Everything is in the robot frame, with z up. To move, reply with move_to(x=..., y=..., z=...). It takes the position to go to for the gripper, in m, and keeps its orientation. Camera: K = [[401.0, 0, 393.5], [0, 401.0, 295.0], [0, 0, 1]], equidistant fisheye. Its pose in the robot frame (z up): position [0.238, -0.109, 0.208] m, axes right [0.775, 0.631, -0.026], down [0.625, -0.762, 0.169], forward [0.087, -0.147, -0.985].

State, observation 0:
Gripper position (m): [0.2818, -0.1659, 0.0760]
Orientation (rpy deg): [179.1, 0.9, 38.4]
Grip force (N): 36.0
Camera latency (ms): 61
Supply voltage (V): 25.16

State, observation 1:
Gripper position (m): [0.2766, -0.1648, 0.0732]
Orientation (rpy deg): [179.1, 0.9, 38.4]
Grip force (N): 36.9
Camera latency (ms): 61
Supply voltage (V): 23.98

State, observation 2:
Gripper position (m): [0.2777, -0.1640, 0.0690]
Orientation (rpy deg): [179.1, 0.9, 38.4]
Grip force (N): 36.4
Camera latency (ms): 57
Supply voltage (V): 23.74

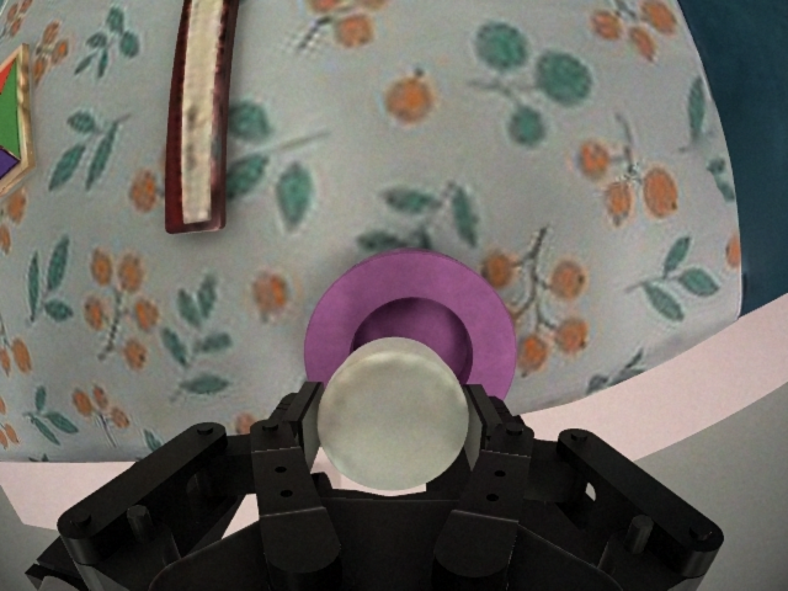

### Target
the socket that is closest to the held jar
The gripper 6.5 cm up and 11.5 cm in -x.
move_to(x=0.1627, y=-0.1640, z=0.1340)

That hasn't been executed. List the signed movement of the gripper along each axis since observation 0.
[-0.0041, 0.0019, -0.0070]
